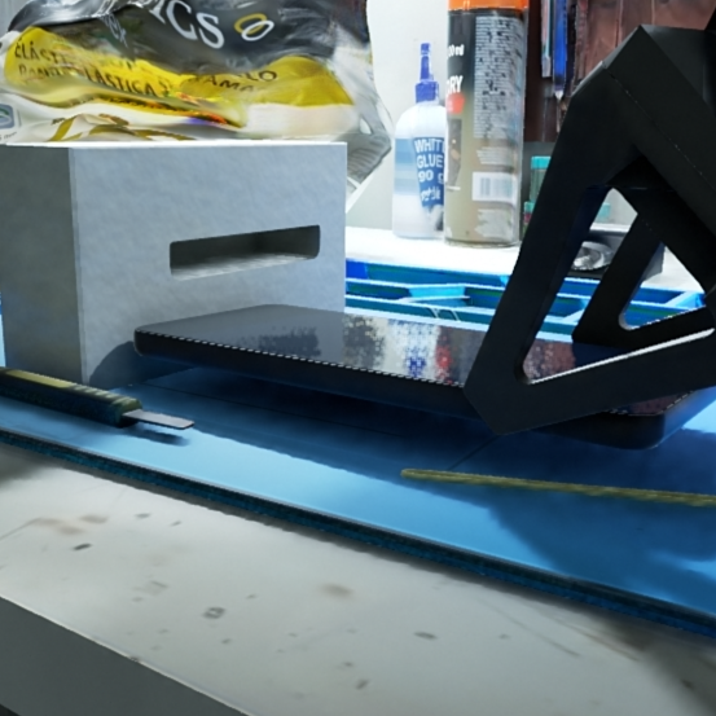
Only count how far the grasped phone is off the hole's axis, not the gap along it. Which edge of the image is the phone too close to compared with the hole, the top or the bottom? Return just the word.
bottom

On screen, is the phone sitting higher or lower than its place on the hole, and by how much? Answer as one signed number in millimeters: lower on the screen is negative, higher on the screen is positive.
-28.7 mm

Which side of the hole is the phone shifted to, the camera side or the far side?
The camera side, 20.9 mm.

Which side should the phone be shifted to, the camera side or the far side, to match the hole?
The far side, 20.9 mm.

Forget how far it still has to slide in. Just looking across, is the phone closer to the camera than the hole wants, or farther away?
closer

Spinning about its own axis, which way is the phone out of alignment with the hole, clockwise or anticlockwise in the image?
It's out clockwise.

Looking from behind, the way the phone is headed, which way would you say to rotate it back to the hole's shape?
Counterclockwise.

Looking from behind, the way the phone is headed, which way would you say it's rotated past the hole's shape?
Clockwise.

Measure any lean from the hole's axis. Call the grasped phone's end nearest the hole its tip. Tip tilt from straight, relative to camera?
3° toward the camera.
